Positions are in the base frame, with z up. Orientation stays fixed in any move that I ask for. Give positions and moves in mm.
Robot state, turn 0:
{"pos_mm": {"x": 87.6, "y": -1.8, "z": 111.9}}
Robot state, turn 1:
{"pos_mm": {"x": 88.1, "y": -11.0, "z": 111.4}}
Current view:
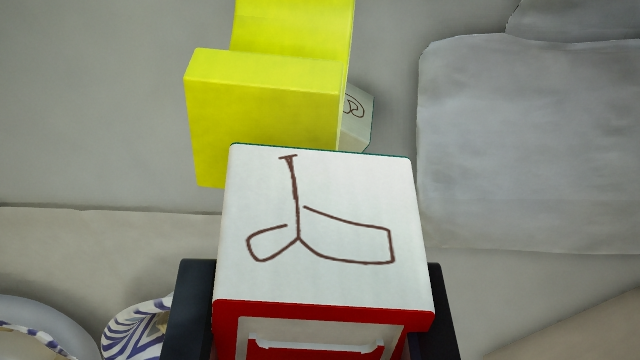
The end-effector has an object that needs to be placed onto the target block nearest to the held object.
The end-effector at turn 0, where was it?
{"x": 87.6, "y": -1.8, "z": 111.9}
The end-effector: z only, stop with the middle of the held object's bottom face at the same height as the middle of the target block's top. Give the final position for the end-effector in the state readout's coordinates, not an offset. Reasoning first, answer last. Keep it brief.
Now at {"x": 88.1, "y": -11.0, "z": 111.4}
Move by {"x": 0.0, "y": 0.0, "z": -16.3}
x: 88.1 + 0.0 = 88.1
y: -11.0 + 0.0 = -11.0
z: 111.4 - 16.3 = 95.1
So: {"x": 88.1, "y": -11.0, "z": 95.1}
